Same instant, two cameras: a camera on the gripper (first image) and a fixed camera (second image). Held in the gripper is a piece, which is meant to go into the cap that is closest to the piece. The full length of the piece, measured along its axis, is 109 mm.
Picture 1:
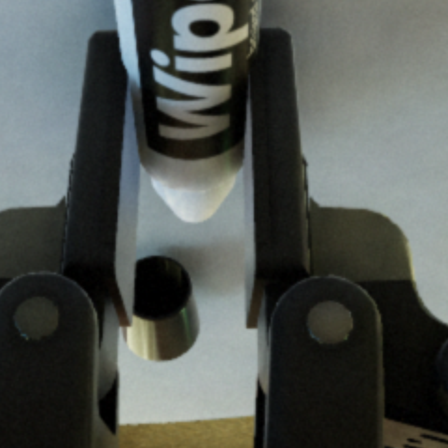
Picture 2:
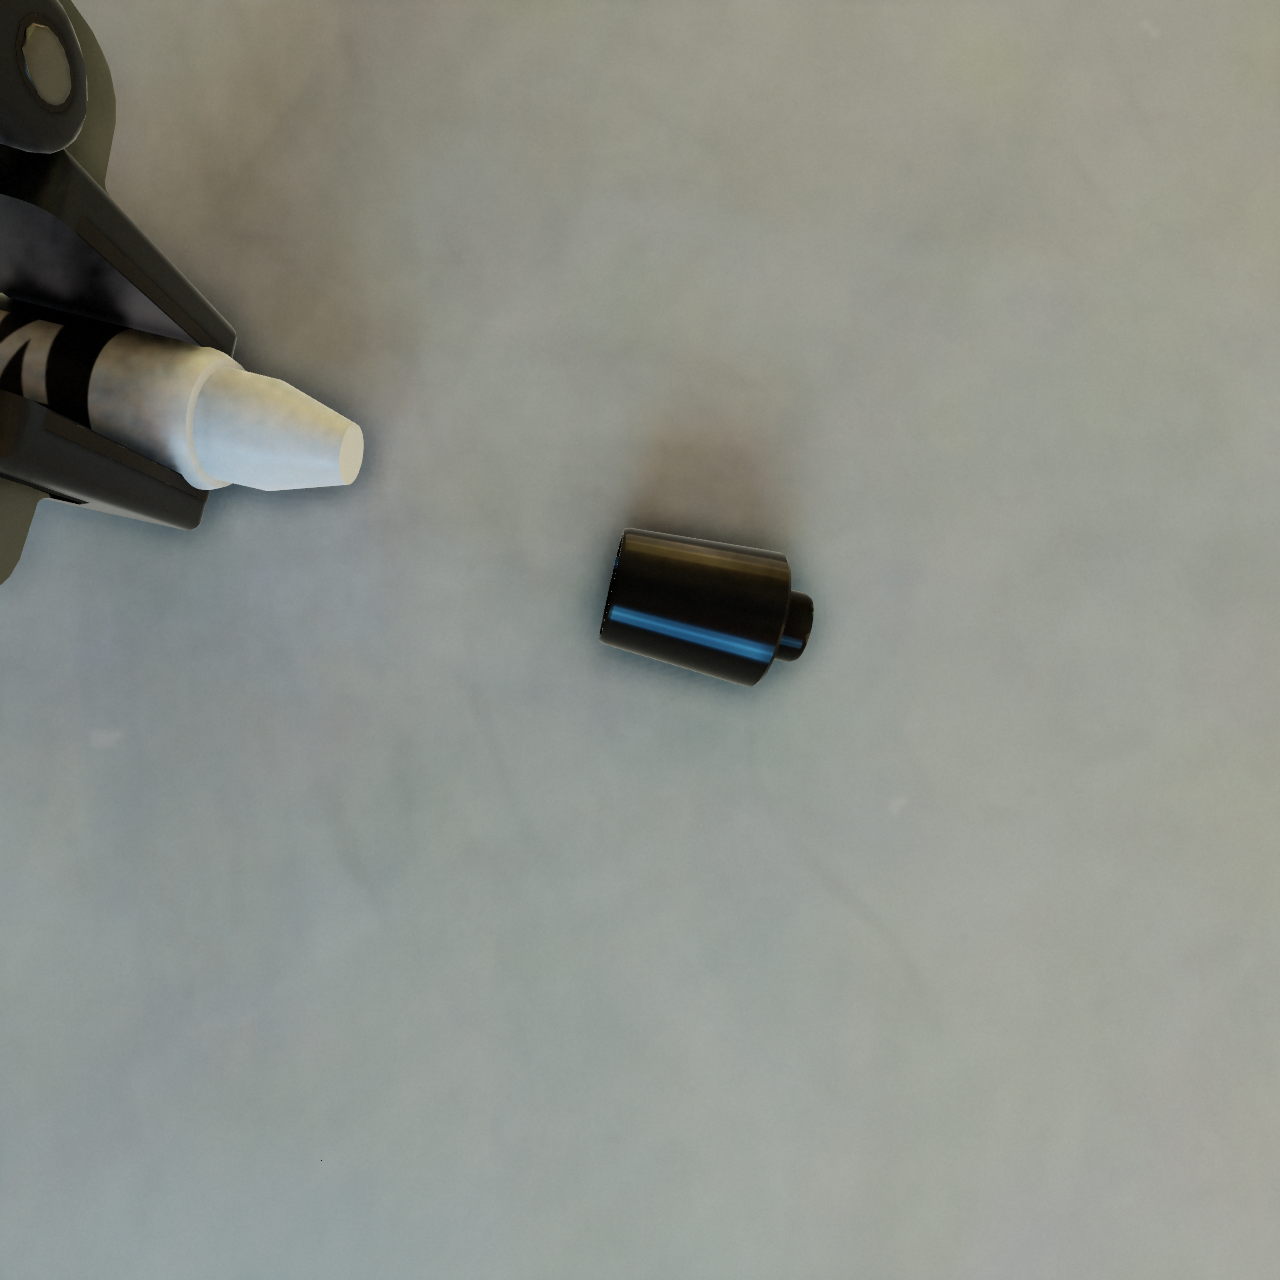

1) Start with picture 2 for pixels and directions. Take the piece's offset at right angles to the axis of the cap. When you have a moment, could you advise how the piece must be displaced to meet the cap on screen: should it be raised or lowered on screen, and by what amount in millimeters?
Lowered, 9.1 mm
